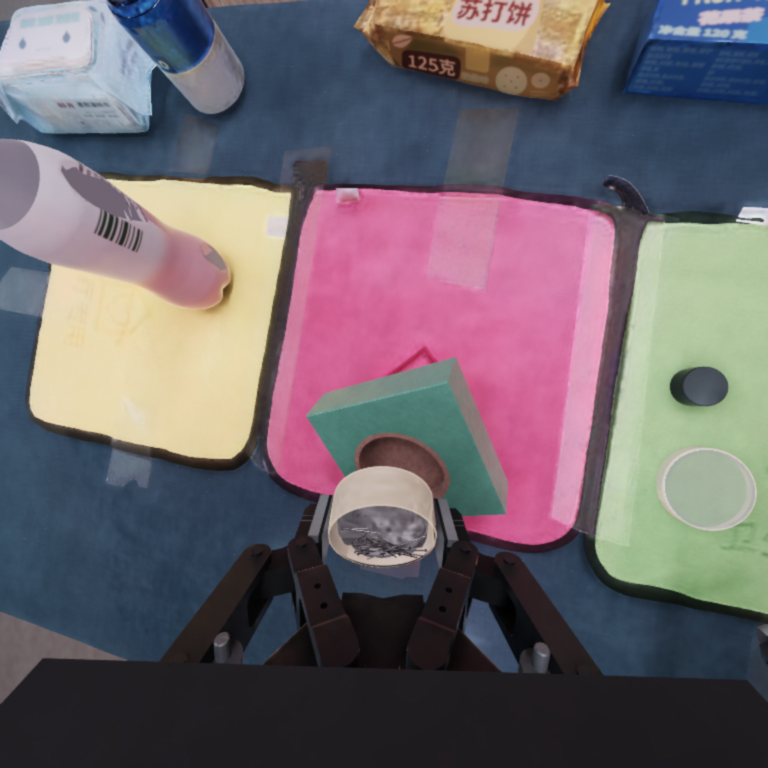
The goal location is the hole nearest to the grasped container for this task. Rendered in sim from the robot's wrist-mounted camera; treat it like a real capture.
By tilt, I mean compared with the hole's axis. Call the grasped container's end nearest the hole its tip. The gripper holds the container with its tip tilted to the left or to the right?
The tip is tilted to the left.

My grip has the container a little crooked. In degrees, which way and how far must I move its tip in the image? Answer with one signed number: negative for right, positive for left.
-18°

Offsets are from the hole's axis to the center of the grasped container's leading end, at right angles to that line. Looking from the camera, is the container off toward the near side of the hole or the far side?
Near side

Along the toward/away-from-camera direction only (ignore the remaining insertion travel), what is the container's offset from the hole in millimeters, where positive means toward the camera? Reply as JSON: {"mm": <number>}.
{"mm": 9.8}

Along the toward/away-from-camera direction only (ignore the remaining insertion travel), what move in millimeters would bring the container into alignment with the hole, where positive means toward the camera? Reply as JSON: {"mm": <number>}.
{"mm": -9.8}

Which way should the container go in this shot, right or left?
It should go right.
